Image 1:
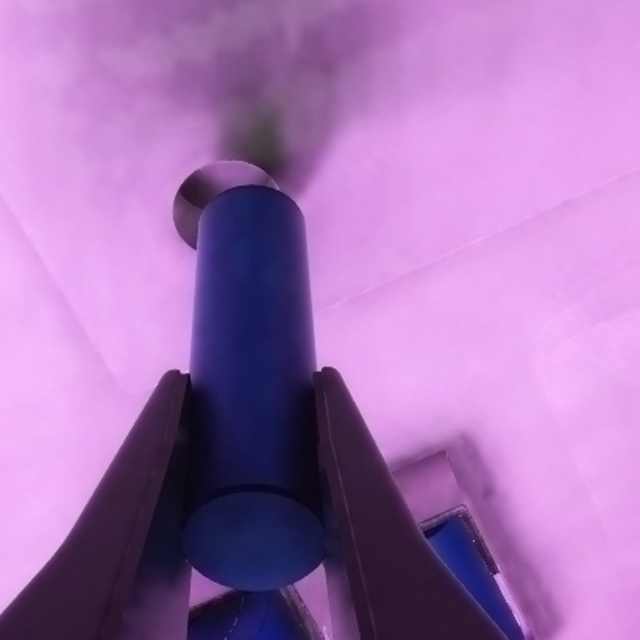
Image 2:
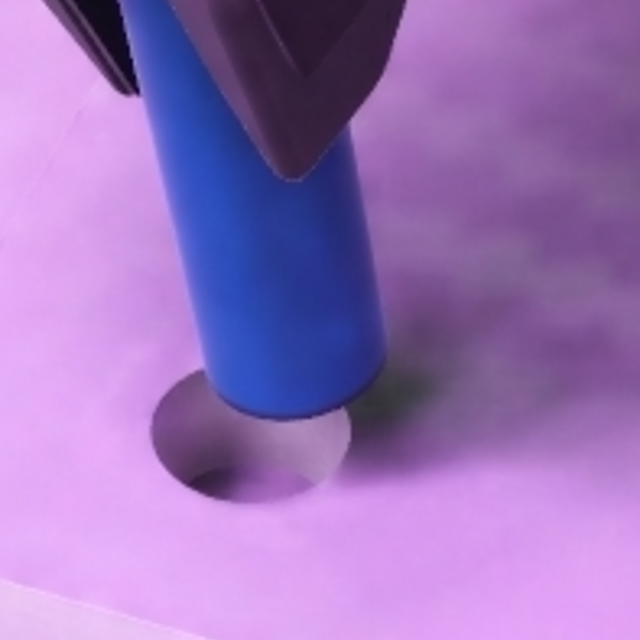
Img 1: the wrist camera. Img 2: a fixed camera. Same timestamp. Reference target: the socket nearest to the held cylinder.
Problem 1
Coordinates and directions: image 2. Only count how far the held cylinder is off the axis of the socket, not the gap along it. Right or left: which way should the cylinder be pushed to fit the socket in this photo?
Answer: It should be pushed to the left.
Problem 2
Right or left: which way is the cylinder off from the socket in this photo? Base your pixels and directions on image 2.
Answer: It's off to the right.
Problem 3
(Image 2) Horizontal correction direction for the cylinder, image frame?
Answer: left
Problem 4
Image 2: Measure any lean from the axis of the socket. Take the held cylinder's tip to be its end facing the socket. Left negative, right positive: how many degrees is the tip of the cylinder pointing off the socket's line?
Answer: 9°
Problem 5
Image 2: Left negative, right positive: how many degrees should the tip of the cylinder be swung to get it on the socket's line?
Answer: -9°
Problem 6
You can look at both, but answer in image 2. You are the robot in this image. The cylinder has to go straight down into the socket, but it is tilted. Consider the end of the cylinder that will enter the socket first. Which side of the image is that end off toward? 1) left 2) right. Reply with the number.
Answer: 2
